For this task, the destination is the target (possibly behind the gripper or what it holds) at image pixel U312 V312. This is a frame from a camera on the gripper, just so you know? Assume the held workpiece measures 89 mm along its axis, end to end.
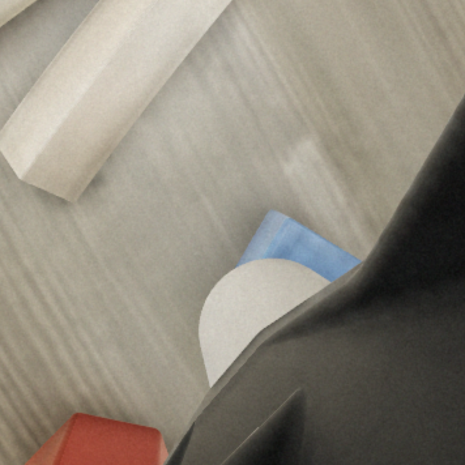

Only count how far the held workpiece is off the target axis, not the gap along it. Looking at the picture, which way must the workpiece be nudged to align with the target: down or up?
Up
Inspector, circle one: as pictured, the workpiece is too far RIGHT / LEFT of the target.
Left
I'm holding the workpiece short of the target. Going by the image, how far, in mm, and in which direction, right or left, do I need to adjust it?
8.8 mm, right
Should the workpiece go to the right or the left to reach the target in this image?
The right
